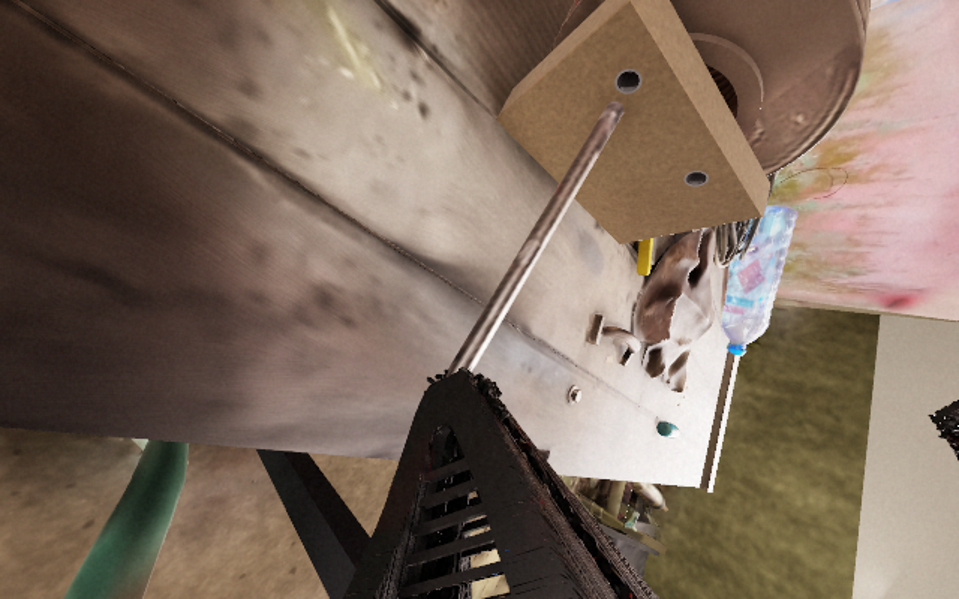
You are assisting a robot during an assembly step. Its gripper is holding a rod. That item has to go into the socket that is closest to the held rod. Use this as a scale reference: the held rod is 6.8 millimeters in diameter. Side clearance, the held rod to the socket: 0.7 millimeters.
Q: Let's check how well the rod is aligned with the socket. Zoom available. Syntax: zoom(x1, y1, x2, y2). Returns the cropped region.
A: zoom(530, 40, 700, 210)
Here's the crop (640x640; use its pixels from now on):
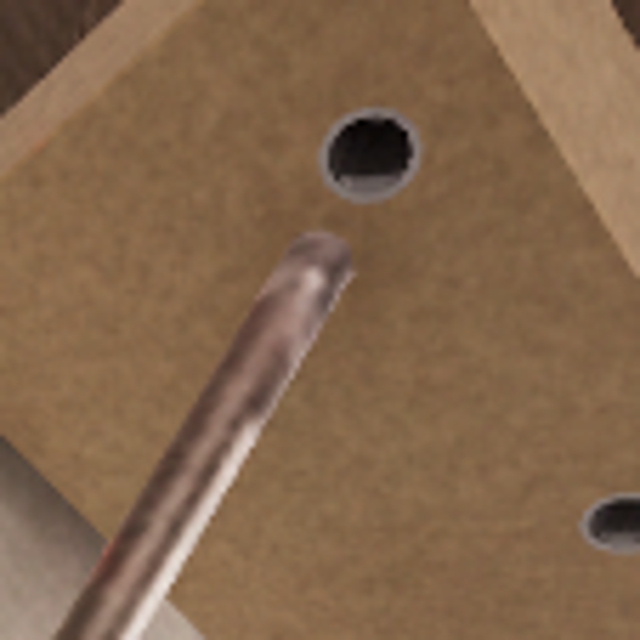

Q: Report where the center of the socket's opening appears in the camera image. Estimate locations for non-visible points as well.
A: (369, 156)

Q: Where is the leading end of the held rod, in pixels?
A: (318, 262)

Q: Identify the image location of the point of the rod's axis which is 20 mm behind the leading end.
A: (226, 417)

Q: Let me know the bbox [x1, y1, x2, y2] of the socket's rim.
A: [327, 116, 411, 193]

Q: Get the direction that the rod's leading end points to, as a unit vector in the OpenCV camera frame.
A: [0.51, -0.84, 0.20]

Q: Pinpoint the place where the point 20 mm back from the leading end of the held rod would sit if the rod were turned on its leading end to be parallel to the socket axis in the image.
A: (254, 417)

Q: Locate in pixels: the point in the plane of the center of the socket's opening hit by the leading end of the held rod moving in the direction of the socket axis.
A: (376, 120)

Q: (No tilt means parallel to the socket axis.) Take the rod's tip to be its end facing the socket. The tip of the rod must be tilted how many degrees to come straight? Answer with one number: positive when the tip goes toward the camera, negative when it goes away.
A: -3°

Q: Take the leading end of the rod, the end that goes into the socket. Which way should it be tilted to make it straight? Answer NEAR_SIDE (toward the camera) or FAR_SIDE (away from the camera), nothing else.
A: FAR_SIDE

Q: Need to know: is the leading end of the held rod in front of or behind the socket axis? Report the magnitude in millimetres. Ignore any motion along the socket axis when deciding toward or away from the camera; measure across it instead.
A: in front, 3.6 mm

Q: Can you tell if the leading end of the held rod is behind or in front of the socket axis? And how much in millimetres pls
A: in front, 3.6 mm

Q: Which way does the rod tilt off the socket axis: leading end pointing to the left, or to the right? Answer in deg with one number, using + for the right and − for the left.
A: 7

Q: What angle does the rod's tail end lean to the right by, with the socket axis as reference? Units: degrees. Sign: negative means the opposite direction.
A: -7
